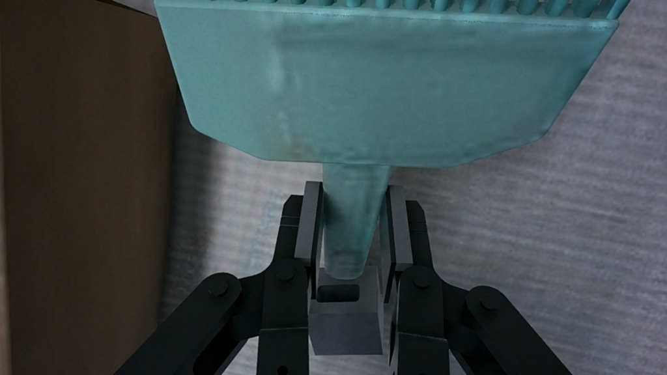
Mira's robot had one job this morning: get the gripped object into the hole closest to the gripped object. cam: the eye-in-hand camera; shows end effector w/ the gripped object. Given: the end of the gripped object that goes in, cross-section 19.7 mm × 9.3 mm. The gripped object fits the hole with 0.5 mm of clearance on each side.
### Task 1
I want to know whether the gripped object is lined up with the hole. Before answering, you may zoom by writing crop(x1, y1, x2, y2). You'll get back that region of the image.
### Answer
crop(210, 140, 440, 370)
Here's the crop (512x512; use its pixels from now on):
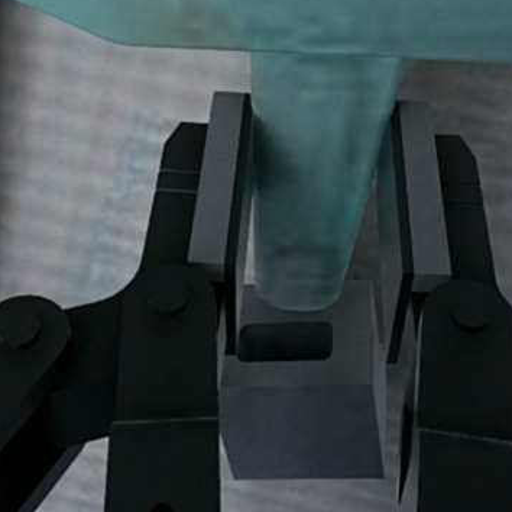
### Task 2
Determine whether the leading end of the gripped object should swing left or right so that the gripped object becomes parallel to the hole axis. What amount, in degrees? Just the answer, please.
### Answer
8 deg right
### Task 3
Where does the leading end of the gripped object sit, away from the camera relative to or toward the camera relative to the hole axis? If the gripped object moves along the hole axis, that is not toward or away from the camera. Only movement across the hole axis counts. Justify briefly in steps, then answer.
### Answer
Leading end at (296, 294), hole at (285, 341)
Gap along the axis ≈ 11.3 mm
Pushed straight in, it lands at (303, 328)
Its miss has a component of 9.6 px away from the camera
Scale that way ≈ 3.69 px/mm
Offset = 9.6 / 3.69 = 2.6 mm
So: Away
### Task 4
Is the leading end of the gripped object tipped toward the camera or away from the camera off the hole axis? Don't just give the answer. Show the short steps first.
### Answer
Leading end at (296, 294)
50 mm back along its center line: (314, 152)
If it were straight, that would be at (263, 111)
The difference has a component of 41.9 px toward the camera
At about 3.65 px/mm, that's 41.9 / 3.65 = 11.5 mm
Its tail end leans asin(11.5 / 50) = 13° that way, so its leading end points away from the camera
So: Away
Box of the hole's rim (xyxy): [235, 320, 333, 362]
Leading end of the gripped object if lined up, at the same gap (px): (278, 307)
